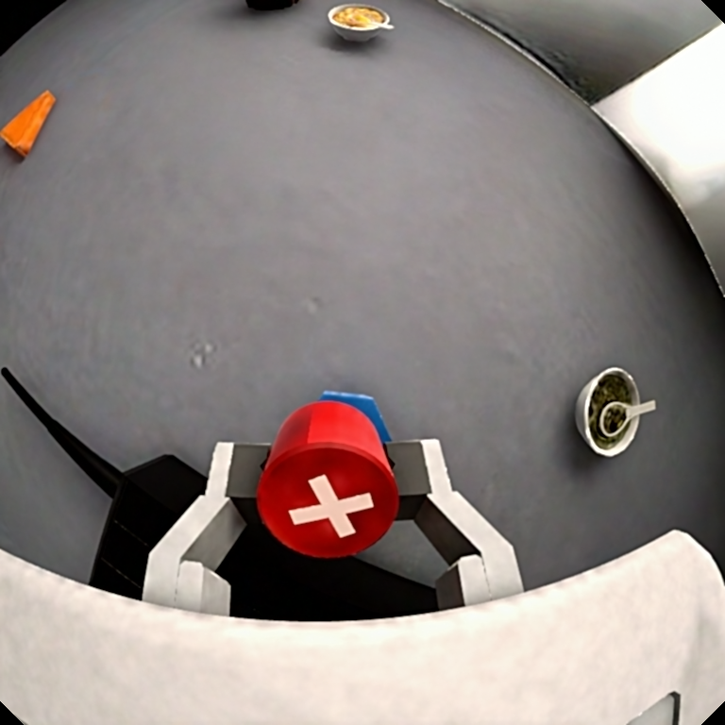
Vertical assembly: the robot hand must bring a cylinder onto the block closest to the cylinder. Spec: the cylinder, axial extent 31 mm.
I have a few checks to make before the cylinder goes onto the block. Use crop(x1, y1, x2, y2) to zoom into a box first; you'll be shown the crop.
crop(250, 360, 450, 560)
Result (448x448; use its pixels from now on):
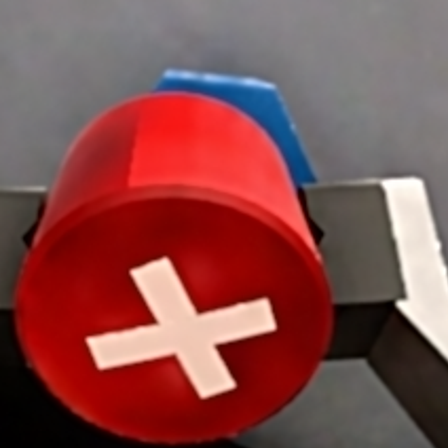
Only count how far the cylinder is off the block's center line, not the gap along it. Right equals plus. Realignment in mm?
5.2 mm
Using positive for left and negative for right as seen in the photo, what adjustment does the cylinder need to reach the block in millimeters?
-5.2 mm
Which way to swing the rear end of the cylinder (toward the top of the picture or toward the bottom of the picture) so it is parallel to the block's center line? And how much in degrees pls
up, 13°
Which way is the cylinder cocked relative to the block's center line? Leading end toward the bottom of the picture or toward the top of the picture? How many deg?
up, 13°
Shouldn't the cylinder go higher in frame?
Yes
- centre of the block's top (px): (210, 178)
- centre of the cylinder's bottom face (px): (174, 203)
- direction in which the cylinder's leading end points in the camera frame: [-0.09, -0.16, 0.98]
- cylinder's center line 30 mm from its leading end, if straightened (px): (171, 266)
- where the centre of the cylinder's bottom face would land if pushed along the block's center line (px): (174, 187)
